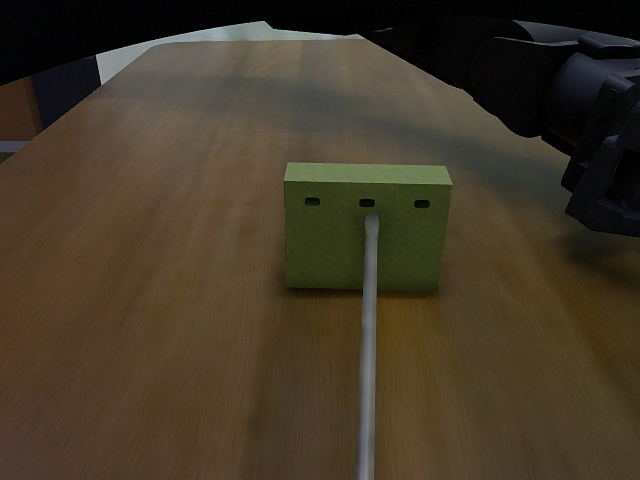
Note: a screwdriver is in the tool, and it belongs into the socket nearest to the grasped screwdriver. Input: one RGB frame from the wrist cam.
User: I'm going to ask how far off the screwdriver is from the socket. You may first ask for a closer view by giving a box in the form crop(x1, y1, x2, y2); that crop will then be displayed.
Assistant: crop(320, 170, 420, 270)
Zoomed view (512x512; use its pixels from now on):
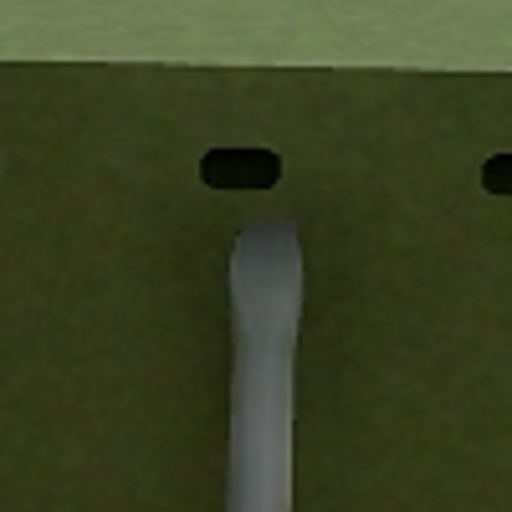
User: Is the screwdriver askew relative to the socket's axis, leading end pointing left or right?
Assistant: right
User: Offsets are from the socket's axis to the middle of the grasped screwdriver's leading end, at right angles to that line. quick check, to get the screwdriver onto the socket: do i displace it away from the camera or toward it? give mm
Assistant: toward the camera, 3 mm
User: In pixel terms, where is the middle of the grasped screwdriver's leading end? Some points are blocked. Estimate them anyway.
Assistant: (267,222)
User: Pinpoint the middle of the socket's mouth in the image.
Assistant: (240,168)
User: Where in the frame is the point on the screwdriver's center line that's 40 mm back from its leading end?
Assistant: (259,461)
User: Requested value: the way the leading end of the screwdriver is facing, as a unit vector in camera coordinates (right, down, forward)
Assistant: [0.09, -0.49, 0.86]
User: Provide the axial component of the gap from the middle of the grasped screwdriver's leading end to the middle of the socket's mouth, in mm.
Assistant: 5 mm
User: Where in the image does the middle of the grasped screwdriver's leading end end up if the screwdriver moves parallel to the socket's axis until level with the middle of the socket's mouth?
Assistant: (265,199)
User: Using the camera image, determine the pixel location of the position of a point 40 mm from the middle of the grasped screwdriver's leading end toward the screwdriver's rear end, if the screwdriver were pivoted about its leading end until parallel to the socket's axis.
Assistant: (293,457)
